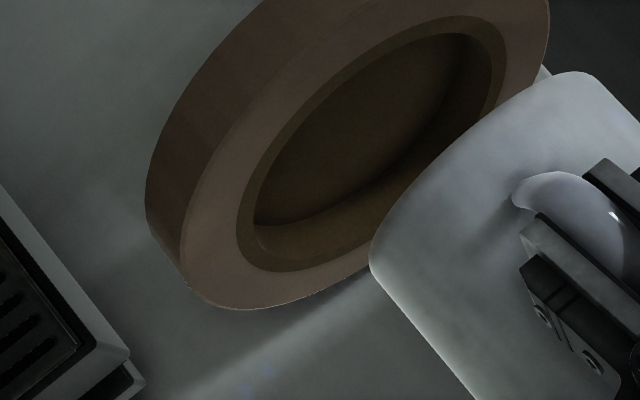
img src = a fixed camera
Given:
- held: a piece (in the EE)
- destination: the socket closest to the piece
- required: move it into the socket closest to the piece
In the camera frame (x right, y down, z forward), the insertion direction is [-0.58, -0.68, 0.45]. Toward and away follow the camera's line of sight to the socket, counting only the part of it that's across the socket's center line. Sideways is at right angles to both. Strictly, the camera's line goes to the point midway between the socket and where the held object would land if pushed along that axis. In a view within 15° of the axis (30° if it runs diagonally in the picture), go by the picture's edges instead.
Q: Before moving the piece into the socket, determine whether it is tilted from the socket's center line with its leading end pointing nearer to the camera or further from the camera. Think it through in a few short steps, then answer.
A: Leading end at [473, 168]
20 mm back along its center line: [521, 221]
If it were straight, that would be at [521, 217]
The difference has a component of 3.8 px further from the camera
At about 1.21 px/mm, that's 3.8 / 1.21 = 3.1 mm
Its rear end leans asin(3.1 / 20) = 9° that way, so its leading end points nearer to the camera
=> Nearer
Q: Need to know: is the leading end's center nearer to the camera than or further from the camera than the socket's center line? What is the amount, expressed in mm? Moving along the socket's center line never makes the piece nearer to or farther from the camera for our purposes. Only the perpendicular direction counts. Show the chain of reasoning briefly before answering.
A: Leading end at [473, 168], socket at [376, 152]
Gap along the axis ≈ 19.6 mm
Pushed straight in, it lands at [428, 122]
Its miss has a component of 13.1 px further from the camera
Scale that way ≈ 1.56 px/mm
Offset = 13.1 / 1.56 = 8.4 mm
=> Further, 8.4 mm
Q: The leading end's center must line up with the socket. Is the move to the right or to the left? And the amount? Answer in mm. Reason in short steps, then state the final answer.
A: Leading end at [473, 168], socket at [376, 152]
Gap along the axis ≈ 19.6 mm
Pushed straight in, it lands at [428, 122]
Its miss has a component of 58.7 px to the right
Scale that way ≈ 3.57 px/mm
Offset = 58.7 / 3.57 = 16.4 mm
=> Left, 16.4 mm
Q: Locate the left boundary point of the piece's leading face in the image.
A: [369, 258]
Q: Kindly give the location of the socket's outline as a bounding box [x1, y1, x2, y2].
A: [253, 32, 491, 259]
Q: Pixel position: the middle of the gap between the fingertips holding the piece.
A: [570, 220]
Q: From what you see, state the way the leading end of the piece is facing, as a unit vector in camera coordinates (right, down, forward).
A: [-0.61, -0.73, 0.29]
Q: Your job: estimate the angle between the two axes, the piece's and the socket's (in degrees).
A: 9°
